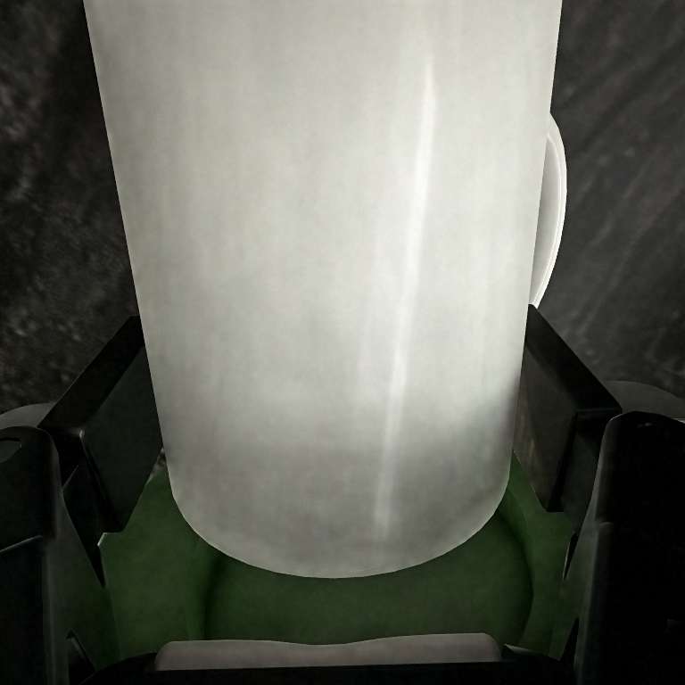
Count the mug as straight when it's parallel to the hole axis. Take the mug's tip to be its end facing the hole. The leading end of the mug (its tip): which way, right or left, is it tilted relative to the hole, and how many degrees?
Left, 11°
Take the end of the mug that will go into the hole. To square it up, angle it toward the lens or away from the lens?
Away from the lens
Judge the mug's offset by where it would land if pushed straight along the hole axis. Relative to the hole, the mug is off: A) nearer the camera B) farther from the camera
B
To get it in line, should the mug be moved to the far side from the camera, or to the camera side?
To the camera side, 11.7 mm.
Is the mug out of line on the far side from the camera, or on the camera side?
On the far side from the camera, 11.7 mm.
